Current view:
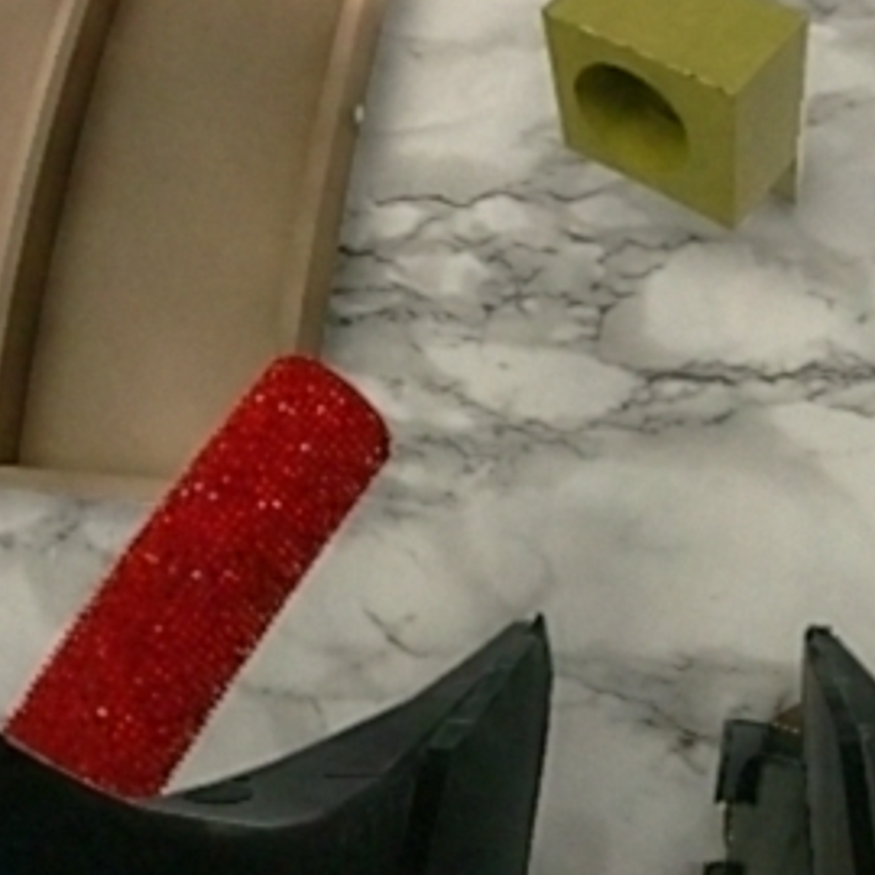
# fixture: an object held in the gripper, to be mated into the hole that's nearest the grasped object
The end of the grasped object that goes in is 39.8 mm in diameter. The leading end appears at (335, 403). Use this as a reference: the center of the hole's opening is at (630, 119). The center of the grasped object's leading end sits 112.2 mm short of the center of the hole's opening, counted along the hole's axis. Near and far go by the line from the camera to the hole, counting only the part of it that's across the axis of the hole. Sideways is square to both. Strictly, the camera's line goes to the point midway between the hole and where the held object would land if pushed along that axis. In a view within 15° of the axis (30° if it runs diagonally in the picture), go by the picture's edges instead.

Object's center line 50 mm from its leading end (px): (219, 558)
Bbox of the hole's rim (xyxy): [573, 62, 690, 172]
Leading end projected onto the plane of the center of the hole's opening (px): (594, 113)
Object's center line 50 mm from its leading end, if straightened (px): (215, 558)

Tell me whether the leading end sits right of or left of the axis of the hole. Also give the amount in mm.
Left, 9 mm

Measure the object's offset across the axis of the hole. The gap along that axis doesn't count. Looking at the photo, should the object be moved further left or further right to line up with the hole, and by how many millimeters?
Further right, 9 mm

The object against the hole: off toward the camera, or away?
away

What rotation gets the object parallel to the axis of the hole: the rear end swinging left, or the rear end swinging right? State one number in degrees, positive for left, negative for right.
1

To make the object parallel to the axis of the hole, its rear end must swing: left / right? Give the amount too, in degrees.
Left, 1°

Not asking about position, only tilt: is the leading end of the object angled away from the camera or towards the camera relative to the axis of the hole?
Away
